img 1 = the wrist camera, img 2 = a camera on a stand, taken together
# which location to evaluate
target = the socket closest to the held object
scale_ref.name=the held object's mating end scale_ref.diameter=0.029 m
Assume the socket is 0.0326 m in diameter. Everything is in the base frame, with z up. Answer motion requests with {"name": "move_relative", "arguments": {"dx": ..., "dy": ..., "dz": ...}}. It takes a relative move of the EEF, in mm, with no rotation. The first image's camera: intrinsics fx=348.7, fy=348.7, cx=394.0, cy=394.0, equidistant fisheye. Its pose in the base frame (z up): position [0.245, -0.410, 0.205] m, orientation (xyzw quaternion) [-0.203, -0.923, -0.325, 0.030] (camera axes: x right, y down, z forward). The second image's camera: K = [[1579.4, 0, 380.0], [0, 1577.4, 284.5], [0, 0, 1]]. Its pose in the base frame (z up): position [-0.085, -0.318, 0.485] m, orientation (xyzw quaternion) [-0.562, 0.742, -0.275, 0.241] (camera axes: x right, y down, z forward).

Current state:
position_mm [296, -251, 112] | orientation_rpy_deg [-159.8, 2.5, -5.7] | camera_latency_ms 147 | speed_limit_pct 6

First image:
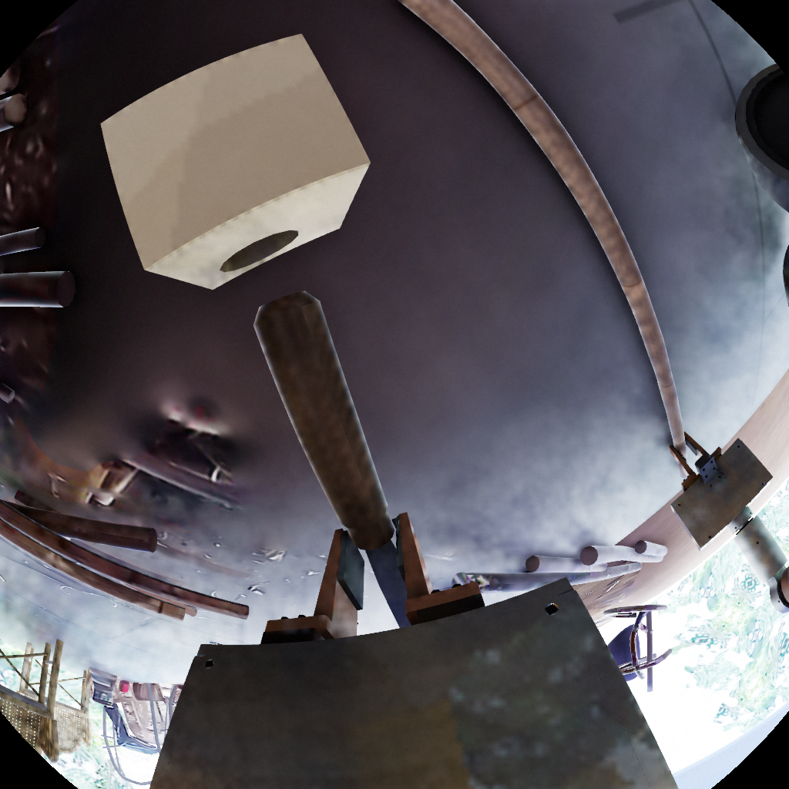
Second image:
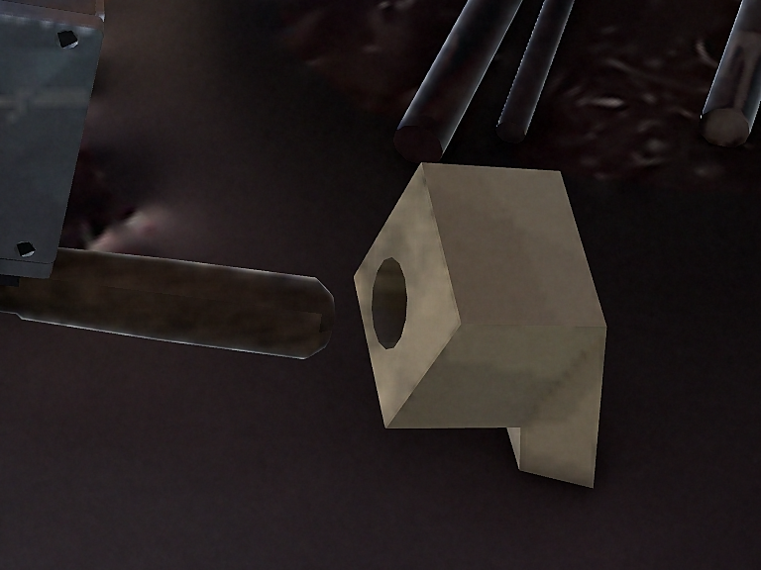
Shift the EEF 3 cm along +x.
{"name": "move_relative", "arguments": {"dx": 30, "dy": 0, "dz": 0}}
